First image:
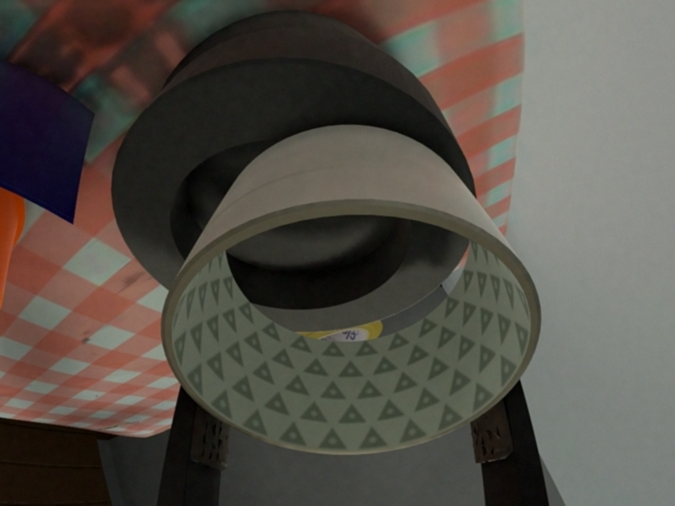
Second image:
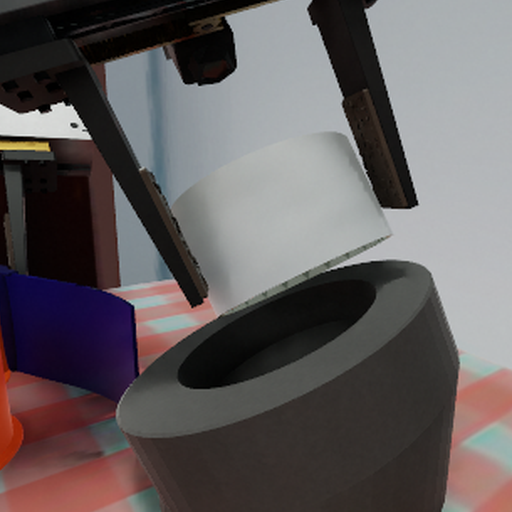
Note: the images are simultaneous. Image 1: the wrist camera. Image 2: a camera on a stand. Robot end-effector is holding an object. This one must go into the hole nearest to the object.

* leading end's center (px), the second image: (308, 275)
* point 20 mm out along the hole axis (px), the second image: (258, 281)
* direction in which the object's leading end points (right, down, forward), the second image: [0.43, 0.90, -0.01]
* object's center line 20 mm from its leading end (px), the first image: (350, 302)
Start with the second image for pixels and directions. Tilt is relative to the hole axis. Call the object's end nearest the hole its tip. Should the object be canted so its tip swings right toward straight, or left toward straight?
Left
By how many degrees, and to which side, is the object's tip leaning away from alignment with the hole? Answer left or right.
2 degrees, right
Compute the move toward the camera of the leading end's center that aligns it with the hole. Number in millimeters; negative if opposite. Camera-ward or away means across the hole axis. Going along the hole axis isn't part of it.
+9.6
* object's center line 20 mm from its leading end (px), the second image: (287, 233)
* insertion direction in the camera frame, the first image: [-0.01, -0.76, 0.65]
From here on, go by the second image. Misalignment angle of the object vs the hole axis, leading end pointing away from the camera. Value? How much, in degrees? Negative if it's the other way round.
-15
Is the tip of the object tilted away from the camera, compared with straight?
No
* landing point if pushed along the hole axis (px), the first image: (346, 229)
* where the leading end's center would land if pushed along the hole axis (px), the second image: (318, 300)
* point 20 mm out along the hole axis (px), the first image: (283, 294)
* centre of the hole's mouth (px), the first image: (288, 245)
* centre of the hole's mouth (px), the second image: (278, 325)
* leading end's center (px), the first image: (348, 257)
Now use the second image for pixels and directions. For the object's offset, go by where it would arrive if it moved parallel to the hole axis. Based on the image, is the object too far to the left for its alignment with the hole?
No
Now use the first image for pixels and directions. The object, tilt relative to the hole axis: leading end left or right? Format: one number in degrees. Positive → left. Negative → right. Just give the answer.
-2
